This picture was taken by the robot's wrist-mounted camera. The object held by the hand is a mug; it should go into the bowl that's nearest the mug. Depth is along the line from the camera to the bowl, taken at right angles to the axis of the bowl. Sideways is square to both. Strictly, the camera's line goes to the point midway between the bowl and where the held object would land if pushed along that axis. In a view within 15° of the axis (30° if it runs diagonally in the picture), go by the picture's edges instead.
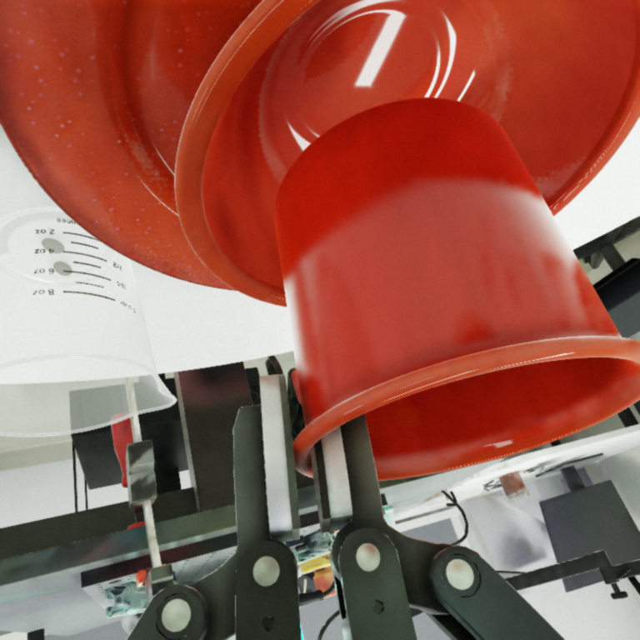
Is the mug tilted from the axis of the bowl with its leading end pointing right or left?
right

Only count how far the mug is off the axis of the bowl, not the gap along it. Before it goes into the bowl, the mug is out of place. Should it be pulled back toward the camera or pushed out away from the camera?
Pushed out

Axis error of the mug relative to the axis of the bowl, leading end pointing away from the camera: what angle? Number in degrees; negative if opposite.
3.7

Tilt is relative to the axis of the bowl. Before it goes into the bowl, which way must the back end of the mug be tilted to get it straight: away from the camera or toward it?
The back end must be tilted 3.7° away from the camera.

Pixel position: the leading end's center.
[390, 200]

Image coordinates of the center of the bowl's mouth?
[417, 182]

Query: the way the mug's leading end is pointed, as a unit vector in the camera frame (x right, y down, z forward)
[-0.17, -0.85, 0.49]

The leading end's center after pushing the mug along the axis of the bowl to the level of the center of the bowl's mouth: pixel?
[383, 184]

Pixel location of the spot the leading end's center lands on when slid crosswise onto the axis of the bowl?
[424, 197]

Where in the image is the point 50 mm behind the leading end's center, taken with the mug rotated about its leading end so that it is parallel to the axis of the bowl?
[449, 326]
